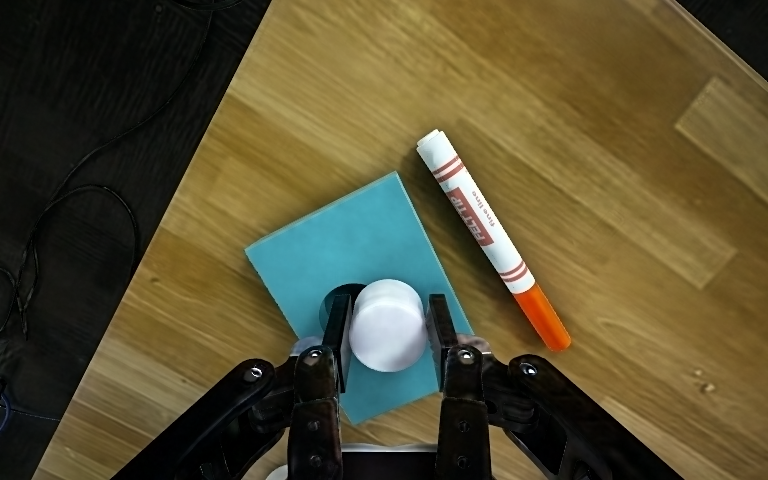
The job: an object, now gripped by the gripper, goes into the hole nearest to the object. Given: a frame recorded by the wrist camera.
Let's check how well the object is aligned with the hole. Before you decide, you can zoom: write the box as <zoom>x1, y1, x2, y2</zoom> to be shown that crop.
<zoom>290, 190, 550, 450</zoom>
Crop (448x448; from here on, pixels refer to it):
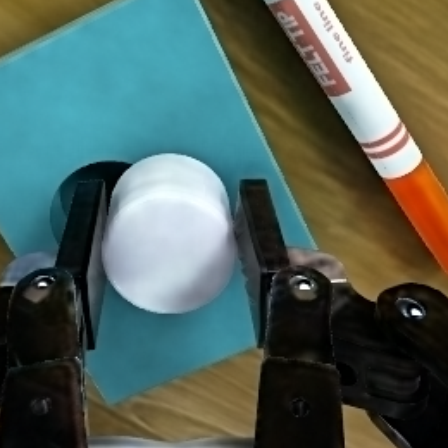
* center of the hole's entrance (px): (112, 219)
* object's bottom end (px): (169, 209)
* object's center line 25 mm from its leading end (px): (169, 255)
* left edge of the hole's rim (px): (49, 213)
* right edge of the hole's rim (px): (174, 225)
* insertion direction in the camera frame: [0.01, -0.26, 0.97]
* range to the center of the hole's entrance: 17.4 cm
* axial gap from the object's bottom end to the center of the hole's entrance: 1.1 mm
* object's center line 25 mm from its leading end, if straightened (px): (169, 256)
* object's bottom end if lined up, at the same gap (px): (111, 221)
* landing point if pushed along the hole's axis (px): (169, 207)
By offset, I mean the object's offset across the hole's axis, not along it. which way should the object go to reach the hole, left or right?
left
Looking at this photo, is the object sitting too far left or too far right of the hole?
It's sitting too far right.
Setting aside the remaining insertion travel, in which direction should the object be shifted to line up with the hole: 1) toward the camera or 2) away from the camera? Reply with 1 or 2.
2
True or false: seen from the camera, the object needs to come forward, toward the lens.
False
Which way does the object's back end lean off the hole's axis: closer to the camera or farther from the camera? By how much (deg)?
0°
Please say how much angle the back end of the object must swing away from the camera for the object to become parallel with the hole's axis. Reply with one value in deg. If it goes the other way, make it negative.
0
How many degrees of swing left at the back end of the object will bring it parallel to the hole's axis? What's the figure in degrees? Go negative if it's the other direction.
0
